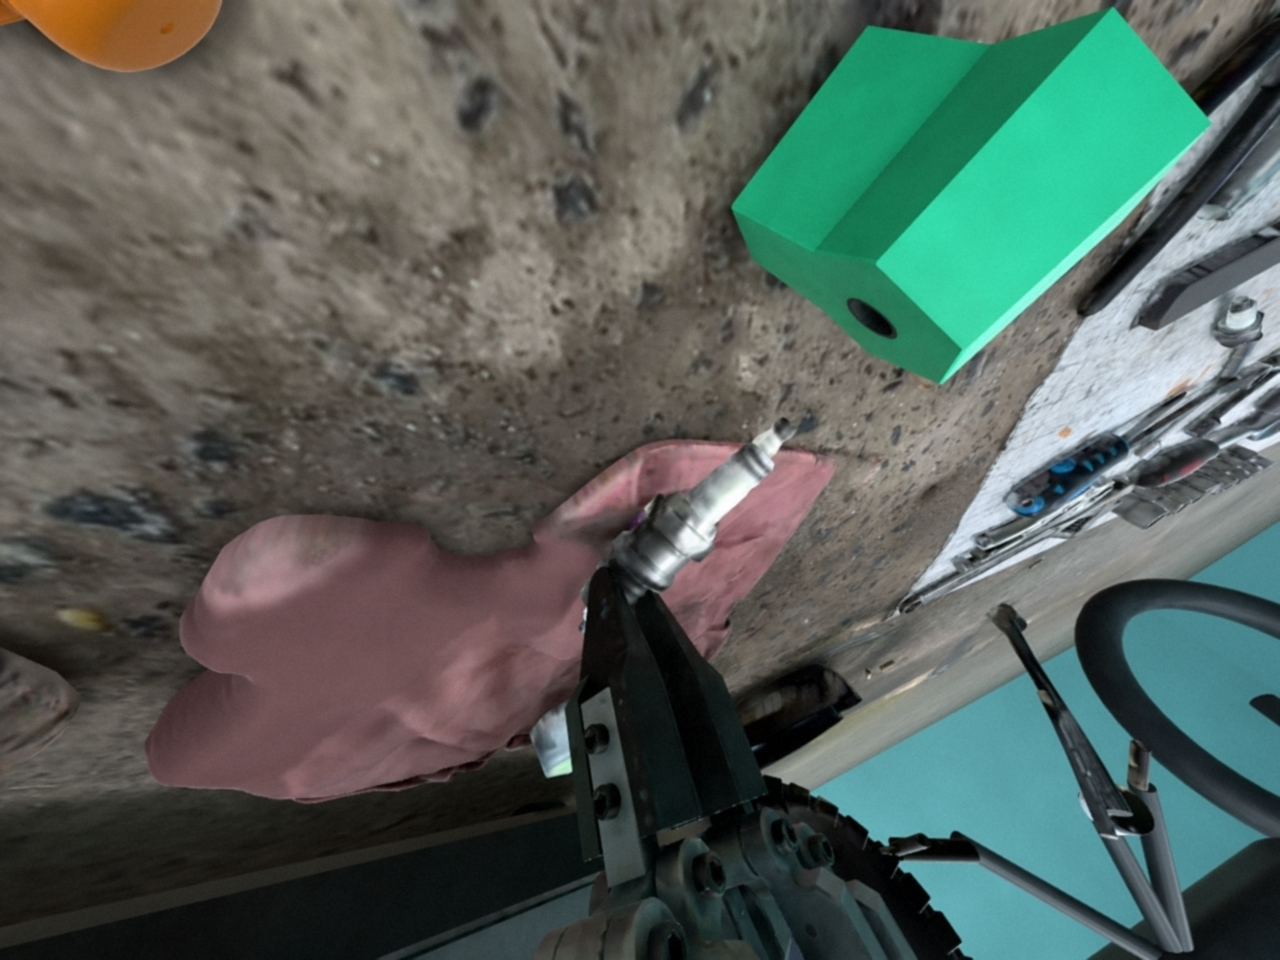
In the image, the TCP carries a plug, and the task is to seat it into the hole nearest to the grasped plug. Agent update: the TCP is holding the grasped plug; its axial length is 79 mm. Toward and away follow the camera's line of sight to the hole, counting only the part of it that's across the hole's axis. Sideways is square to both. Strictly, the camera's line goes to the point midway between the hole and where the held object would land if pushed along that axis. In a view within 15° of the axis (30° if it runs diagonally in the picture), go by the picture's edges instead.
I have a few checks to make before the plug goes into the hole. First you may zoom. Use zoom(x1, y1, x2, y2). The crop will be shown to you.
zoom(690, 200, 1020, 530)
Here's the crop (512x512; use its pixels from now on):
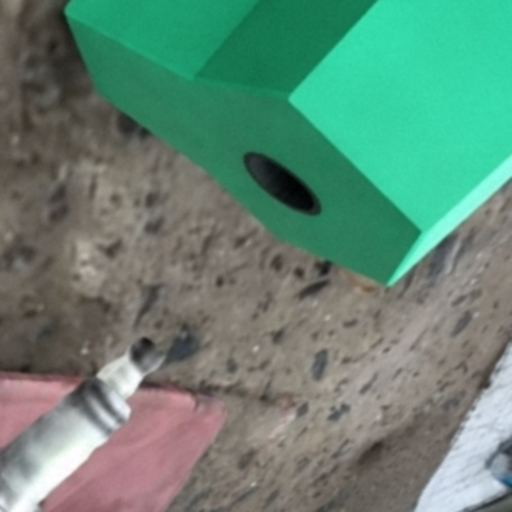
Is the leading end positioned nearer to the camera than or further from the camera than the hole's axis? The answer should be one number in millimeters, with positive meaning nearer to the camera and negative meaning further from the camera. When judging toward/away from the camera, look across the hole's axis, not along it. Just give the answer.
6.2
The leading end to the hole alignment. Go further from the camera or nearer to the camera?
further
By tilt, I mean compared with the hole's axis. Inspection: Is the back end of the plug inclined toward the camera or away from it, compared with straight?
The back end is inclined 11° toward the camera.
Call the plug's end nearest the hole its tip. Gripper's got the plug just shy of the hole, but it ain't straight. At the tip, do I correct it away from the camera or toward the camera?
Toward
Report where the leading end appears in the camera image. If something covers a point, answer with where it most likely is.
[153, 346]
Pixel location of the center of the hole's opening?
[281, 184]
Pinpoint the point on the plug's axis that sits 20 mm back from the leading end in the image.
[71, 427]
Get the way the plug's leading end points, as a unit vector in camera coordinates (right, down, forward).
[0.69, -0.71, -0.12]
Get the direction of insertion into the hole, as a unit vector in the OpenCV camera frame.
[0.63, -0.71, -0.30]
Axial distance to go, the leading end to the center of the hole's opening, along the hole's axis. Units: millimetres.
33.4 mm
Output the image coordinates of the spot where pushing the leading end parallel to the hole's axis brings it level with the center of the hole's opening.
[310, 188]
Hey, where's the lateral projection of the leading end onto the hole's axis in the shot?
[136, 333]
